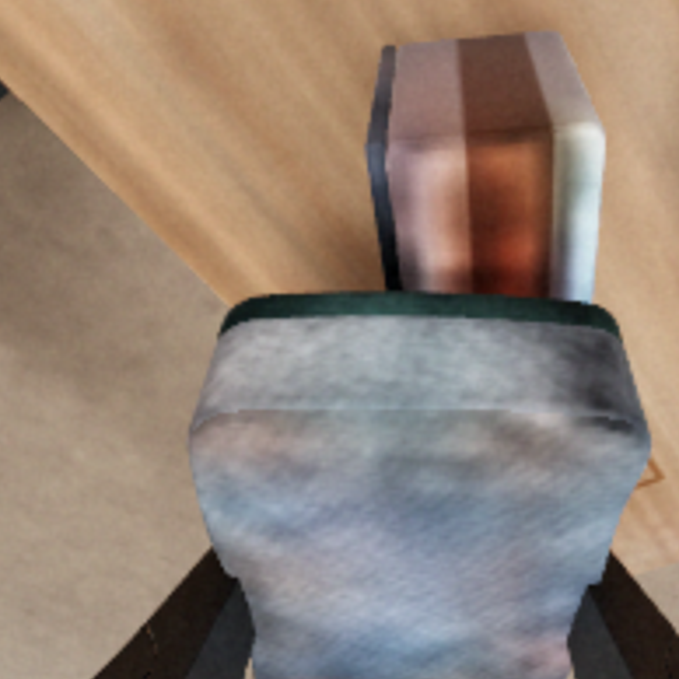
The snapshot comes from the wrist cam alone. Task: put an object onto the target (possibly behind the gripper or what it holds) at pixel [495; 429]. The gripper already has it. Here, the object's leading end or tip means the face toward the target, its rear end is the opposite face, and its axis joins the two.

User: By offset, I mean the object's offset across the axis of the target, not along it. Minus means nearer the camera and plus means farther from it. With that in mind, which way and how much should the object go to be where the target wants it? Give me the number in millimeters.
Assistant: -2.3 mm
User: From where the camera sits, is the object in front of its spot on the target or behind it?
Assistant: behind
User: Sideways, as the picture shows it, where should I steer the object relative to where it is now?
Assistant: Further right
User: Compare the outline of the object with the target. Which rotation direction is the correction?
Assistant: Counterclockwise
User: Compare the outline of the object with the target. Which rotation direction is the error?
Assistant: Clockwise
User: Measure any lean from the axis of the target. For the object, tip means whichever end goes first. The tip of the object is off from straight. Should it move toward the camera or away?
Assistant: away
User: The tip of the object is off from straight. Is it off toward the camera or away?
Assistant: toward
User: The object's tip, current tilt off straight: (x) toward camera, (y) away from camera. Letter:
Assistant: x
